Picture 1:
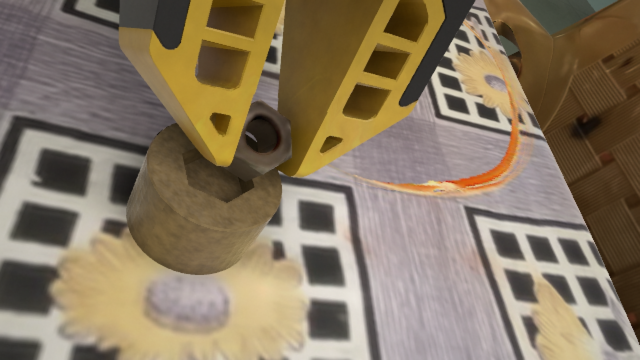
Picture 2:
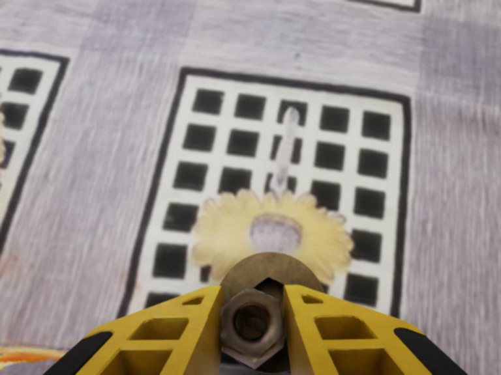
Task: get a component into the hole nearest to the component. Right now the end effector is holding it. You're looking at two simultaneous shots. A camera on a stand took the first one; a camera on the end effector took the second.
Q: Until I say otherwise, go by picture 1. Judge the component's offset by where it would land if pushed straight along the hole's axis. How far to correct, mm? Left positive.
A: 2.6 mm

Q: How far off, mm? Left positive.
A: -2.6 mm

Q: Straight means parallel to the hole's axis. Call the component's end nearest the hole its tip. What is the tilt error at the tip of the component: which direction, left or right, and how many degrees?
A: Left, 14°

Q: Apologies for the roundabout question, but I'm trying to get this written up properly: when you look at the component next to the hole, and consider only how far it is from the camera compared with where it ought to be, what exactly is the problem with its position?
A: It's too far from the camera

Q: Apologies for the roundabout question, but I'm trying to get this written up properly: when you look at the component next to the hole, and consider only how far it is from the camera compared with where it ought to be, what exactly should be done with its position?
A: Move it closer to the camera

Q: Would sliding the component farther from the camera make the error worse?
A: Yes

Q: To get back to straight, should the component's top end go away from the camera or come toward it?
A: Away
